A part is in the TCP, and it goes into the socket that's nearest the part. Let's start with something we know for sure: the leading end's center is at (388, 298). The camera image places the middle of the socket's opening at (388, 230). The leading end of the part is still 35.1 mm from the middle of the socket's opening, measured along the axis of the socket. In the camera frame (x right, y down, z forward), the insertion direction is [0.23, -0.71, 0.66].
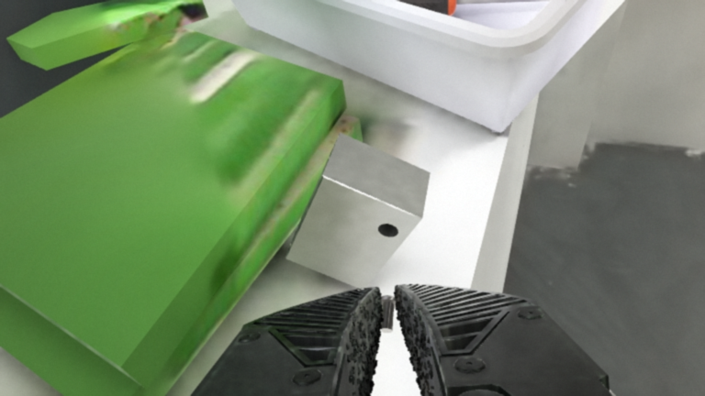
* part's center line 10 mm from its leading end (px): (386, 327)
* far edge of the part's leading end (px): (387, 303)
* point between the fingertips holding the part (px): (389, 308)
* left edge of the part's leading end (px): (377, 297)
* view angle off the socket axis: 51 degrees
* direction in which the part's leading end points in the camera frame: [0.11, -0.78, 0.62]
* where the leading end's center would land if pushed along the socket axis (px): (405, 219)
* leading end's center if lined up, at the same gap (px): (370, 307)

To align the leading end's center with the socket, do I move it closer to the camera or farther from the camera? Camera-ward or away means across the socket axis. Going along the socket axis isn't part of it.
farther

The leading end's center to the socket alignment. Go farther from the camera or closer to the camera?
farther

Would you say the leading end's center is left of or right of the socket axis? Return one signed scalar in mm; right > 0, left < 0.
5.5

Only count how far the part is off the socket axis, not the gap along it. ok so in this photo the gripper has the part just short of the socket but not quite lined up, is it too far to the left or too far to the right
too far to the right

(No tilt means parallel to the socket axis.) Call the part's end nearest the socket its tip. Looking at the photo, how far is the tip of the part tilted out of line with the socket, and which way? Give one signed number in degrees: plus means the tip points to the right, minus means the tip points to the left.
-7°

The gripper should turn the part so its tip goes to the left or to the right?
So the tip goes to the right.
